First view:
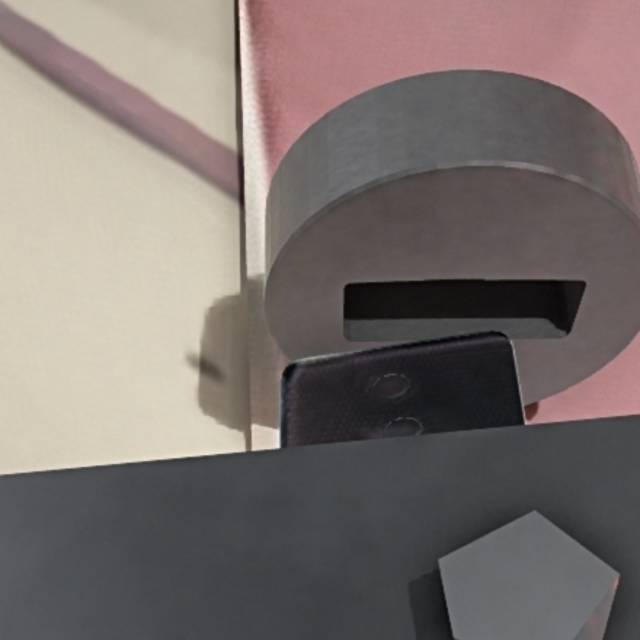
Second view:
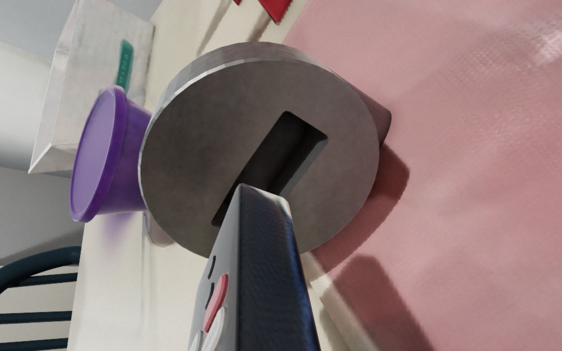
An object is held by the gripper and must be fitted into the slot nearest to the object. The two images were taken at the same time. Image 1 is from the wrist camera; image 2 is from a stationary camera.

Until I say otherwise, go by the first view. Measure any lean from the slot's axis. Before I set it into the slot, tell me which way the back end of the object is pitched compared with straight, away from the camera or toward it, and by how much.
Toward the camera by 6°

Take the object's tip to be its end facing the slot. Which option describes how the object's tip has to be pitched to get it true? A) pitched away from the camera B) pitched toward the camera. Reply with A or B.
B

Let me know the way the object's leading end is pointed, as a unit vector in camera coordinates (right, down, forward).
[-0.07, -0.81, 0.58]

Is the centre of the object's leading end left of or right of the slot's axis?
Left

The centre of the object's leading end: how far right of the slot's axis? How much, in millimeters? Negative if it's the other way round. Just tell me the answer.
-13

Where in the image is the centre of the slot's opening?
(462, 310)

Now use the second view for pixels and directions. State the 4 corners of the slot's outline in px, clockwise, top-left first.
(282, 107), (332, 136), (254, 240), (207, 223)

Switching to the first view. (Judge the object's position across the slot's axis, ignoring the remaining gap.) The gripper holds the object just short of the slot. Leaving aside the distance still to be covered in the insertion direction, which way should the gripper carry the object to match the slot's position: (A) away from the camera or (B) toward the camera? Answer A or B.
A

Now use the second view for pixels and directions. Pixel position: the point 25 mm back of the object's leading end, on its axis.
(238, 316)

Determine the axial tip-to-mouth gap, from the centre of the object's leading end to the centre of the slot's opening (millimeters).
17 mm

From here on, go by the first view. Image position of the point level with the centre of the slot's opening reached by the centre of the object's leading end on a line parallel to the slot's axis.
(394, 297)

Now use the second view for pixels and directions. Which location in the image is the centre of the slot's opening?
(267, 182)

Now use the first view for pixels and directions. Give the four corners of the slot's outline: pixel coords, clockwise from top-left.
(342, 280), (588, 277), (571, 338), (343, 342)

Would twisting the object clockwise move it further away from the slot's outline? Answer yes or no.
No

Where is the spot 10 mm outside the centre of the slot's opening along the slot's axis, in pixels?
(466, 350)

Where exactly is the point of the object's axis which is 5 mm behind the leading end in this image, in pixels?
(400, 386)

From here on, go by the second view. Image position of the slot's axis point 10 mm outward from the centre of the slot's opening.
(272, 200)

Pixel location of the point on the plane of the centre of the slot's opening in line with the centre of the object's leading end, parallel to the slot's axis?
(235, 208)

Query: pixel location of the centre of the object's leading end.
(239, 242)

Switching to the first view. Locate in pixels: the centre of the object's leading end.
(399, 367)
